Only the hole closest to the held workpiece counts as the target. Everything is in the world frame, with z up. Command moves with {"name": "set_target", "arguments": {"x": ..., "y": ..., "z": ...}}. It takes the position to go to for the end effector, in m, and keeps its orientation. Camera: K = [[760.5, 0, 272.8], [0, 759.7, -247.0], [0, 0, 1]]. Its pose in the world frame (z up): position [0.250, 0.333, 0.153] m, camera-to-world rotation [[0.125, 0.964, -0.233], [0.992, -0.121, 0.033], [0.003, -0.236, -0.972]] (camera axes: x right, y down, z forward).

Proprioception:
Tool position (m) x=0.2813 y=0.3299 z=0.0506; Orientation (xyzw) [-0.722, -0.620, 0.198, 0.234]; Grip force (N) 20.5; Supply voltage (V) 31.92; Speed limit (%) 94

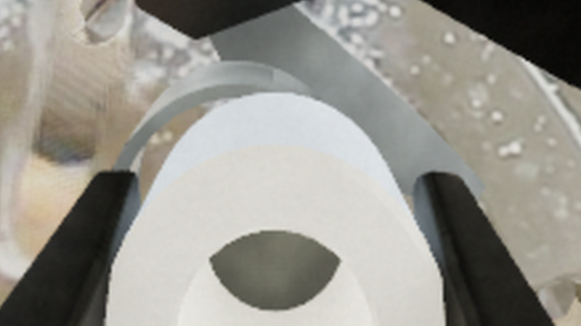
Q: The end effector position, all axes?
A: x=0.2813 y=0.3299 z=0.0506
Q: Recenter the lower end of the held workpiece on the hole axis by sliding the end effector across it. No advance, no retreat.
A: {"name": "set_target", "arguments": {"x": 0.2835, "y": 0.3235, "z": 0.0506}}
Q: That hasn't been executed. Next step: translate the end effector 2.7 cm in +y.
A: {"name": "set_target", "arguments": {"x": 0.2813, "y": 0.3569, "z": 0.0506}}
